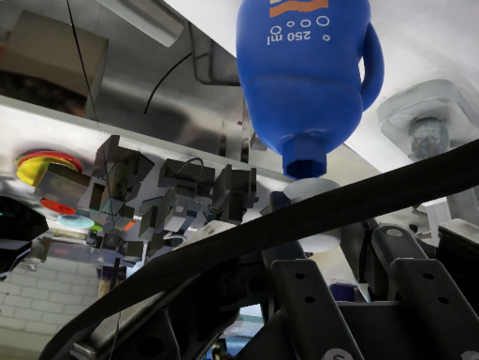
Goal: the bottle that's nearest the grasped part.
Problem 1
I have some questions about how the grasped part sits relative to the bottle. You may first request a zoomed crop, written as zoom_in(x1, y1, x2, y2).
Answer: zoom_in(260, 160, 390, 290)
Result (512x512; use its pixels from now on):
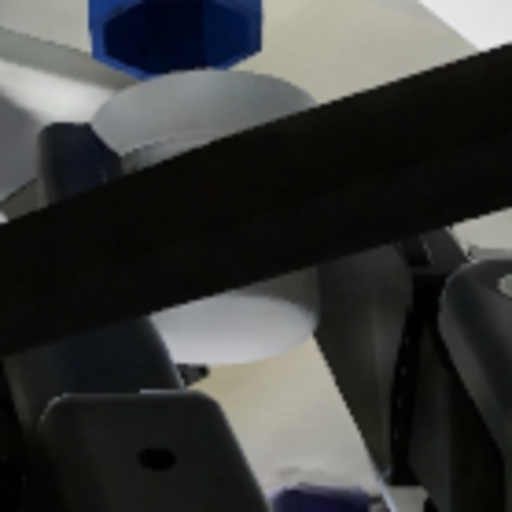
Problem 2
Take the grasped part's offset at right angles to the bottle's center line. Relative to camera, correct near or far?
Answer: Near
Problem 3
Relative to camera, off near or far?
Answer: Far
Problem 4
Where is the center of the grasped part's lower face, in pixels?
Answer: (204,126)
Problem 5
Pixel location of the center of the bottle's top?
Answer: (175,37)
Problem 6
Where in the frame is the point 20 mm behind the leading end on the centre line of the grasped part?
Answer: (221,300)
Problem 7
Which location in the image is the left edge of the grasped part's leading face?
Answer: (86,135)
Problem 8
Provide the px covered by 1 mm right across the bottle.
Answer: 9.2
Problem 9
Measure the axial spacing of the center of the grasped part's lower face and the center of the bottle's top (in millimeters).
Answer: 10.1 mm
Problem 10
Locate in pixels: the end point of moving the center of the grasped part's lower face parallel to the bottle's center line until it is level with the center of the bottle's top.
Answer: (200,45)
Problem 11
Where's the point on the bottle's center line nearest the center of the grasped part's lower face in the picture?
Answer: (179,119)
